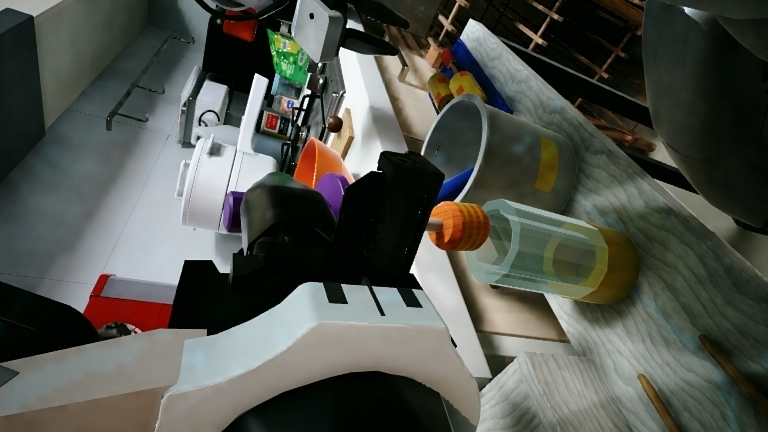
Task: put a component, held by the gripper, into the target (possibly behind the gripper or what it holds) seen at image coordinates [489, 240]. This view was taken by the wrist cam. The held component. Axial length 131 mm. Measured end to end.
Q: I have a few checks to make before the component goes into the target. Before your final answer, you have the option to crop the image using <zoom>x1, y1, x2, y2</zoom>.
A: <zoom>400, 150, 550, 300</zoom>
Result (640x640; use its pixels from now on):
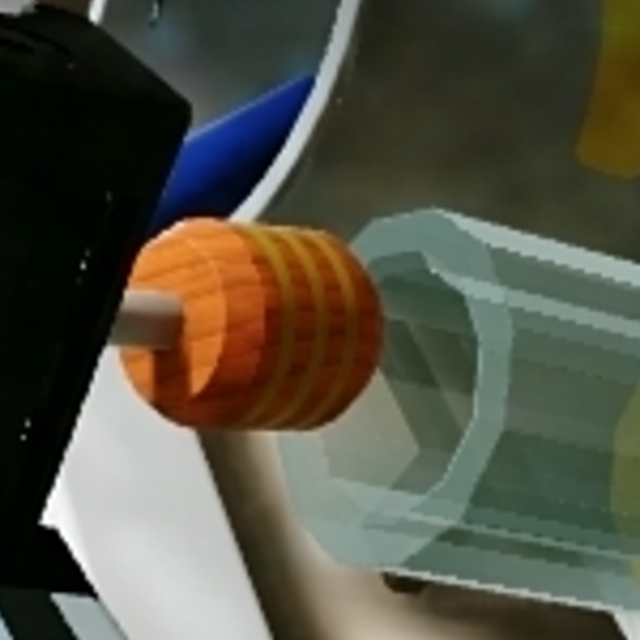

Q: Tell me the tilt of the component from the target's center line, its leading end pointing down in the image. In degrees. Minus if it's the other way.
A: -7

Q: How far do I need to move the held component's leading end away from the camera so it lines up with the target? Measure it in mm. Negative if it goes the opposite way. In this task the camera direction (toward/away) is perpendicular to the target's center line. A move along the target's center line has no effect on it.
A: -6.0

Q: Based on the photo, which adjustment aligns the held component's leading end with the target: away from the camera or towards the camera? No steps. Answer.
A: Towards

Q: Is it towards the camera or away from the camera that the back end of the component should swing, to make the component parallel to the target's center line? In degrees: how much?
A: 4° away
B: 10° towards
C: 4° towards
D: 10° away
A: D

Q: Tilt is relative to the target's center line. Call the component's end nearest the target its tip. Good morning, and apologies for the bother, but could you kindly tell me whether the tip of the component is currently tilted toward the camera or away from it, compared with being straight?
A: Away

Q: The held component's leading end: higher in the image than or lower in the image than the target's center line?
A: Higher
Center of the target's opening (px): (383, 386)
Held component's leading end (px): (324, 332)
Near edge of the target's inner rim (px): (472, 408)
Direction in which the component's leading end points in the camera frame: [0.86, 0.06, 0.51]
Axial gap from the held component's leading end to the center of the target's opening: 6.5 mm
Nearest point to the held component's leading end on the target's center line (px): (342, 377)
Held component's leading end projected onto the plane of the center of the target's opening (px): (364, 341)
